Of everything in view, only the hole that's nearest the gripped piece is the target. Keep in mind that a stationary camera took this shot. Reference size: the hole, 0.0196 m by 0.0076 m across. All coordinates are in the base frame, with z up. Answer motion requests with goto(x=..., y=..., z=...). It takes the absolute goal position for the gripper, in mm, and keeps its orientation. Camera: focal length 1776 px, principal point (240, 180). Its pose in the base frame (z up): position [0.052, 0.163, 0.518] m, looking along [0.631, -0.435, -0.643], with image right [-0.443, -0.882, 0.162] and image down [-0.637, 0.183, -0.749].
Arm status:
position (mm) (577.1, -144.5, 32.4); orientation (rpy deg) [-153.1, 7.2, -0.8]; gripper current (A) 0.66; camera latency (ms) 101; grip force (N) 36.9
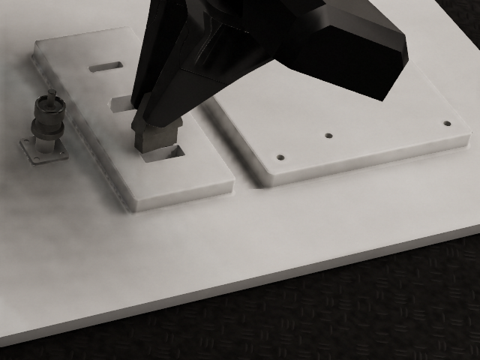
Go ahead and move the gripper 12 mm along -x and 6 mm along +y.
goto(x=565.1, y=-138.5, z=32.4)

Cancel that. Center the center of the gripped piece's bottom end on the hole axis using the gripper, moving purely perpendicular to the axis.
goto(x=571.9, y=-145.5, z=32.4)
